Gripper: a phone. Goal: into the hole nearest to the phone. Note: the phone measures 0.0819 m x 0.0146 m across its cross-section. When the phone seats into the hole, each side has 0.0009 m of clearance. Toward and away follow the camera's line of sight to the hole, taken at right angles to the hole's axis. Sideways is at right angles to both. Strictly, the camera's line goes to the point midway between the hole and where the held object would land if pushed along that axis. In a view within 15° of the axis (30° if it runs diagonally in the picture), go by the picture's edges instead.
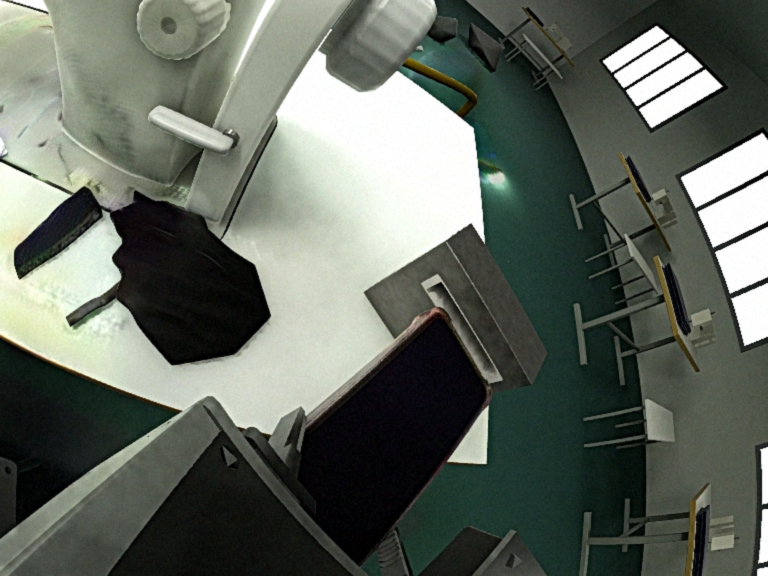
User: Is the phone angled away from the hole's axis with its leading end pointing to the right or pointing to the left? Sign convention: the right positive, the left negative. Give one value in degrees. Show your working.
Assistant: Leading end at [462, 351]
50 mm back along its center line: [426, 394]
If it were straight, that would be at [426, 394]
The difference has a component of 0.3 px to the left
At about 1.57 px/mm, that's 0.3 / 1.57 = 0.2 mm
Its tail end leans asin(0.2 / 50) = 0° that way
=> 0

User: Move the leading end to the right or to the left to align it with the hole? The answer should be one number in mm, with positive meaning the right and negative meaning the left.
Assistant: -8.7
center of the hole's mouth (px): [463, 332]
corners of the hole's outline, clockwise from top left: [426, 289], [441, 281], [498, 374], [482, 378]
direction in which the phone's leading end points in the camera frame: [0.60, -0.42, 0.67]
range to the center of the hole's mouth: 27.1 cm
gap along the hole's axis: 13.8 mm
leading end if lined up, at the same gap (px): [454, 342]
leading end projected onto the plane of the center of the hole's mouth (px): [471, 341]
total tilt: 0°
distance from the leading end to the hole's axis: 9.0 mm
